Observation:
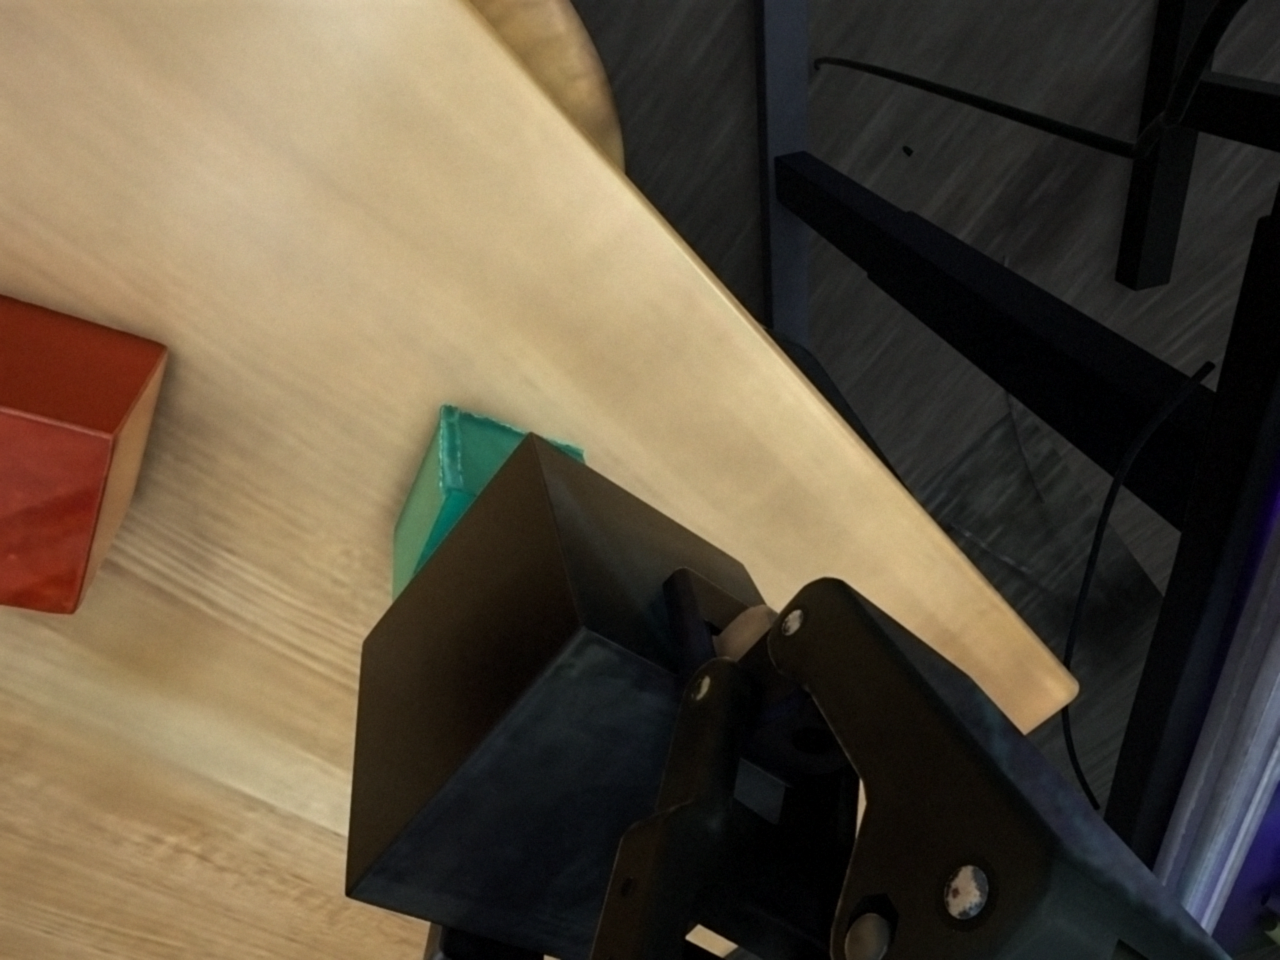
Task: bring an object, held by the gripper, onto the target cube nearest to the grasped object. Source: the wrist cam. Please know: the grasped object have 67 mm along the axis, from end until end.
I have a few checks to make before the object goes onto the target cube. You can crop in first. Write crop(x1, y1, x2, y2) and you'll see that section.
crop(170, 140, 930, 900)
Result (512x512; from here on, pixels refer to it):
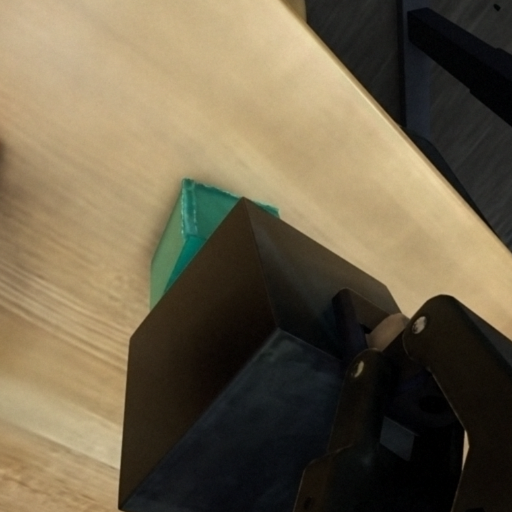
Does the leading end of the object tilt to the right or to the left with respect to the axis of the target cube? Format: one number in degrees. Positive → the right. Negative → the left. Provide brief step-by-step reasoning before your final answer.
Leading end at (262, 310)
50 mm back along its center line: (286, 415)
If it were straight, that would be at (287, 418)
The difference has a component of 0.5 px to the left
At about 3.53 px/mm, that's 0.5 / 3.53 = 0.1 mm
Its rear end leans asin(0.1 / 50) = 0° that way
=> 0
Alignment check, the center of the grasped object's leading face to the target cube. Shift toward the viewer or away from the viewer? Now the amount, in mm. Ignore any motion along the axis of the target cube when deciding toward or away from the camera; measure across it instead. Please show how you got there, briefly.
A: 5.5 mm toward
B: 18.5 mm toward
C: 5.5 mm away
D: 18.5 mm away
Leading end at (262, 310), target cube at (221, 295)
Gap along the axis ≈ 20.7 mm
Pushed straight on, it lands at (254, 277)
Its miss has a component of 11.6 px toward the viewer
Scale that way ≈ 2.1 px/mm
Offset = 11.6 / 2.1 = 5.5 mm
=> C
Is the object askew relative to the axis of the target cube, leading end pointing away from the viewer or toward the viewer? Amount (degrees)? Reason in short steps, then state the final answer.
If it were straight, the object would be seen about 39° from end-on
It's seen about 38° from end-on
Its rear end leans 39 - 38 = 1° toward the viewer, so its leading end points away from the viewer
=> 1° away
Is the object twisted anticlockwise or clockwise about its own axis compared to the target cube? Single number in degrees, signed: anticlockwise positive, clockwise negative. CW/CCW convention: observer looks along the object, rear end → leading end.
-14
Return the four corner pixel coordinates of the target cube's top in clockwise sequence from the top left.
(185, 232), (298, 265), (253, 350), (144, 326)
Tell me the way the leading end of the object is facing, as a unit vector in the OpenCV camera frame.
[-0.22, -0.48, 0.85]
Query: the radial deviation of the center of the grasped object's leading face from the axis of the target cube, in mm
14.6
